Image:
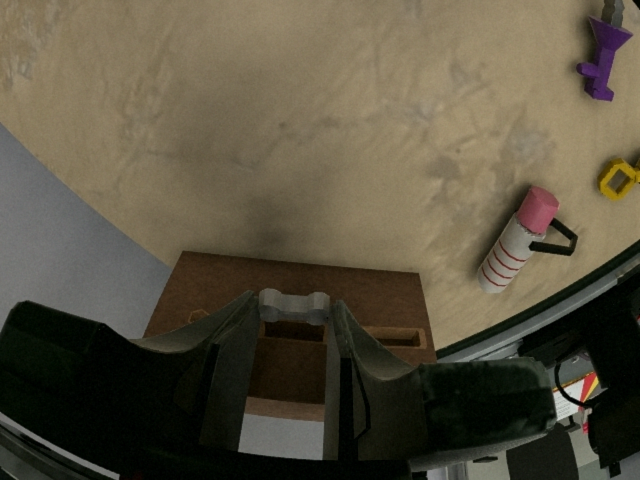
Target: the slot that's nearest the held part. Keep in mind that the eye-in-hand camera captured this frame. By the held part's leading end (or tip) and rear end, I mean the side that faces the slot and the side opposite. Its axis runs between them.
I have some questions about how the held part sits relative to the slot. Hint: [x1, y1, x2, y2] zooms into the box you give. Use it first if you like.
[210, 230, 350, 370]
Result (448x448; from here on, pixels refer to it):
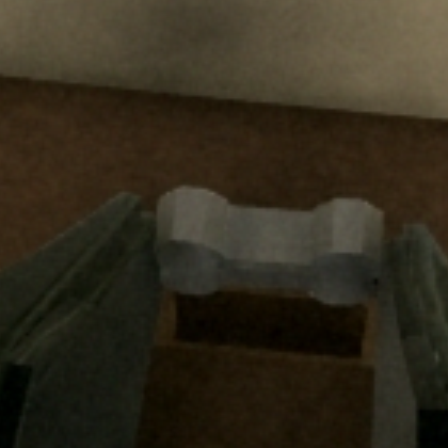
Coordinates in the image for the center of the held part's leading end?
(268, 272)
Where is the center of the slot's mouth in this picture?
(267, 322)
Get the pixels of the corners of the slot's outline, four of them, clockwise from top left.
(174, 284), (368, 303), (366, 359), (163, 338)
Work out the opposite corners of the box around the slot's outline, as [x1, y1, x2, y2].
[163, 284, 368, 359]
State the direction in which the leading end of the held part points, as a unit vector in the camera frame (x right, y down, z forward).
[-0.08, 0.62, 0.78]
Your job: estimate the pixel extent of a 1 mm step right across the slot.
6.1
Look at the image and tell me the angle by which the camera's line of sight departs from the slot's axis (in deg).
32°
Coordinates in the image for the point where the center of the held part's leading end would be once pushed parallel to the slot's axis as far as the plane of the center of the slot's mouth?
(266, 324)
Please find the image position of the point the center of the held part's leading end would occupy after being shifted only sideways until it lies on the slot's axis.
(269, 270)
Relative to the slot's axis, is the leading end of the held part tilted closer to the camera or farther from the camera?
Farther
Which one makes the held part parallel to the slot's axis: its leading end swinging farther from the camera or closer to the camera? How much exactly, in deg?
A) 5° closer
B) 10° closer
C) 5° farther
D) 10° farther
B
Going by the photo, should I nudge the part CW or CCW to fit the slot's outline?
Nudge it 2° CW.
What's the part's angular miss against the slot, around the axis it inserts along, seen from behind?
2 degrees counterclockwise
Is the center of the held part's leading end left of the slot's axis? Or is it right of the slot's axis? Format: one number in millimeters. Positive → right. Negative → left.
-0.1
